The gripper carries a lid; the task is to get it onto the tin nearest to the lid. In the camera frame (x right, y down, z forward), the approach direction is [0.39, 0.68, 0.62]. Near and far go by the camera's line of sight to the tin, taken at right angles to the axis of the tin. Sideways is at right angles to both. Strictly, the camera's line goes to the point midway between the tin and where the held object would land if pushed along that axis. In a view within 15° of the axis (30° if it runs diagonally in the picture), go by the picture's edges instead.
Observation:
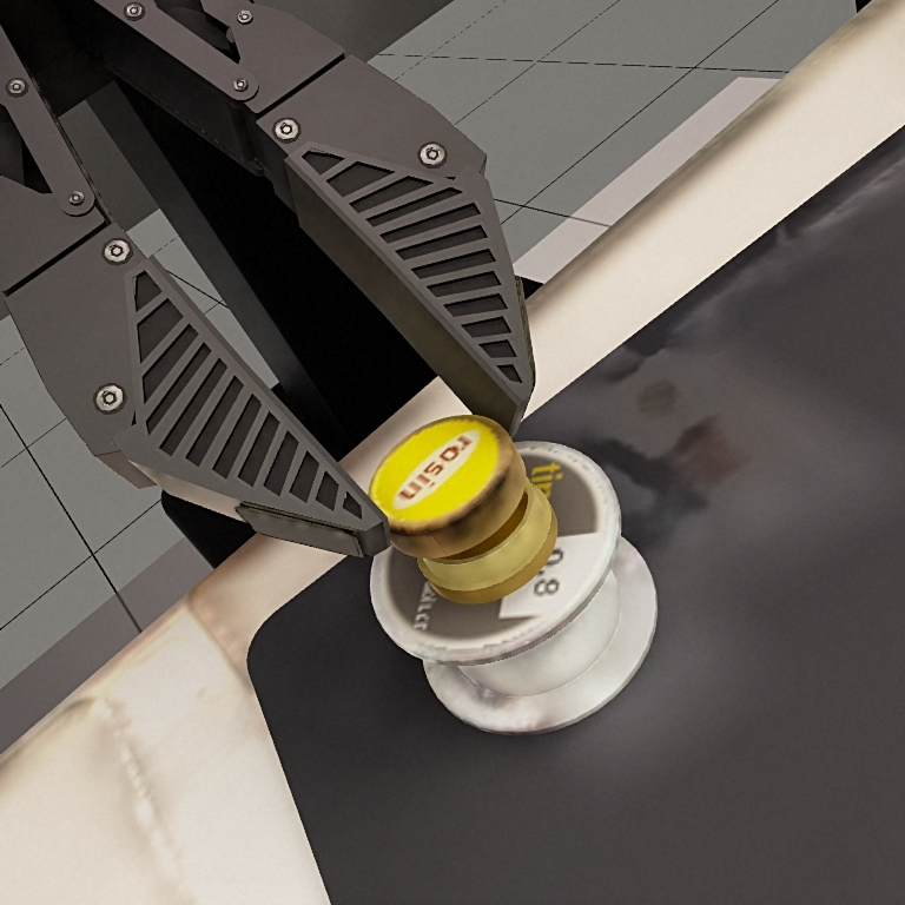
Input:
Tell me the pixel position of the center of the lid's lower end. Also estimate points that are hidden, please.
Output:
x=453, y=495
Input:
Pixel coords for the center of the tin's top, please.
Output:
x=470, y=511
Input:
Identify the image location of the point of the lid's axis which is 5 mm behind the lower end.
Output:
x=442, y=478
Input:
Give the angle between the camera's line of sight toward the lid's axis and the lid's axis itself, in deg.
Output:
49
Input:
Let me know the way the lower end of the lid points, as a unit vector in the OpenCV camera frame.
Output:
[0.40, 0.67, 0.62]
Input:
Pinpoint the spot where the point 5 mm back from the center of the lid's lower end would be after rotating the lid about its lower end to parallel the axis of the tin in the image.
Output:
x=443, y=478
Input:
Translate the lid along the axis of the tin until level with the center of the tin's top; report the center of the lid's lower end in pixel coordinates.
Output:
x=470, y=524
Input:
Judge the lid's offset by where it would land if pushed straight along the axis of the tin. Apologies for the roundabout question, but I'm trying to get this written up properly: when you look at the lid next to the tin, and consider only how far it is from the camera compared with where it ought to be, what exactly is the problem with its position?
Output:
It's too close to the camera
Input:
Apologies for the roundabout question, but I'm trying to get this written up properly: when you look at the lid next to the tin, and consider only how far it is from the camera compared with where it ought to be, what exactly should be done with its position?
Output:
Move it farther from the camera
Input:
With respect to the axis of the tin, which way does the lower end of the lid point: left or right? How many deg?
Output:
1 degree right
